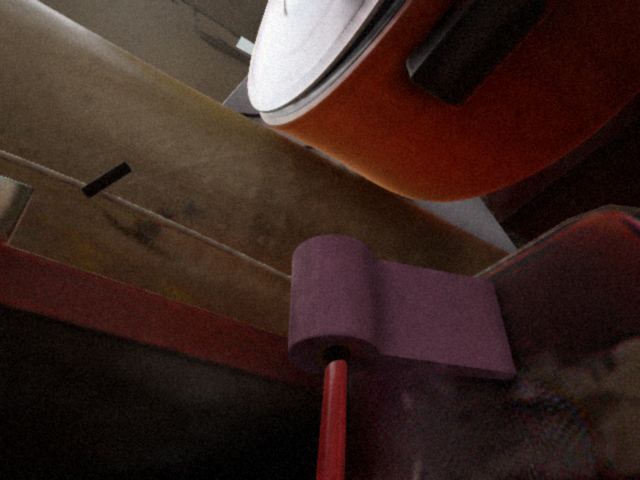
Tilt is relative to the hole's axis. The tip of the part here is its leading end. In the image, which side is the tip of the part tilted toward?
Right
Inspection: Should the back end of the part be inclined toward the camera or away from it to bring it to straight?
The back end should be inclined 8° away from the camera.
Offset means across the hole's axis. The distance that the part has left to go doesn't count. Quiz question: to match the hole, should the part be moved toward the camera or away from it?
Away from it
